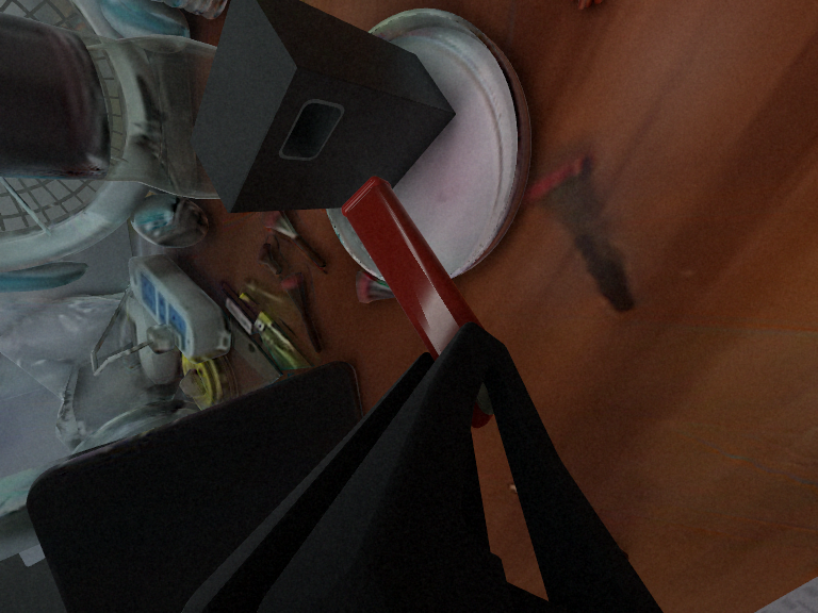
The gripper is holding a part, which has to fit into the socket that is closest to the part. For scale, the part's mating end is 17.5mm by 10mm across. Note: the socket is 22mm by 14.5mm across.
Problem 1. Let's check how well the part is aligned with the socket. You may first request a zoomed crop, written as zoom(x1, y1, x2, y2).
zoom(210, 20, 520, 330)
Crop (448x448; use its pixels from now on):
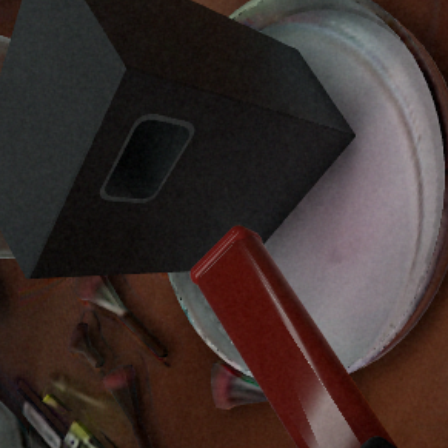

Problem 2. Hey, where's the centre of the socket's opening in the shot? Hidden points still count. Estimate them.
[146, 162]

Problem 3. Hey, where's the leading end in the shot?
[220, 250]

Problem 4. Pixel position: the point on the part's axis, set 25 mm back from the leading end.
[276, 338]

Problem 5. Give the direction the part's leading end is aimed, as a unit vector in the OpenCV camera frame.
[-0.52, -0.83, 0.20]

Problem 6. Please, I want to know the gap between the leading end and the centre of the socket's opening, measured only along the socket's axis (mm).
25.6

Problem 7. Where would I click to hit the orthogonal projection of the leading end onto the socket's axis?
[200, 252]

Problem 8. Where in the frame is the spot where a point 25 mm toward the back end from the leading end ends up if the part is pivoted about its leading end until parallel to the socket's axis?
[275, 340]

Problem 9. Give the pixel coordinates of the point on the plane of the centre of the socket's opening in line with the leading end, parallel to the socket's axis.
[167, 163]

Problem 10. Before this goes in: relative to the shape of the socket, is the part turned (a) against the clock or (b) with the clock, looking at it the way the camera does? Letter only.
b

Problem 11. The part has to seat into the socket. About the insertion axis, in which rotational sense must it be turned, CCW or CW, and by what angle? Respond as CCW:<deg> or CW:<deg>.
CCW:16

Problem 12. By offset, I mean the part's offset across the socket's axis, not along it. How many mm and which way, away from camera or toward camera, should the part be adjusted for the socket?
4.1 mm toward the camera.

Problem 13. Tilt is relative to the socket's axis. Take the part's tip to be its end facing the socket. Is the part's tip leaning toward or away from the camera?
It's leaning away from the camera.

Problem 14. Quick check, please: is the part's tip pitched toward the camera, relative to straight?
No

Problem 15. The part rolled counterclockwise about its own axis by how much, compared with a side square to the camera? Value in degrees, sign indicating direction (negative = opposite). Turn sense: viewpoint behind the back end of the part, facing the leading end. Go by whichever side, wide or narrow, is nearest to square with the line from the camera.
21
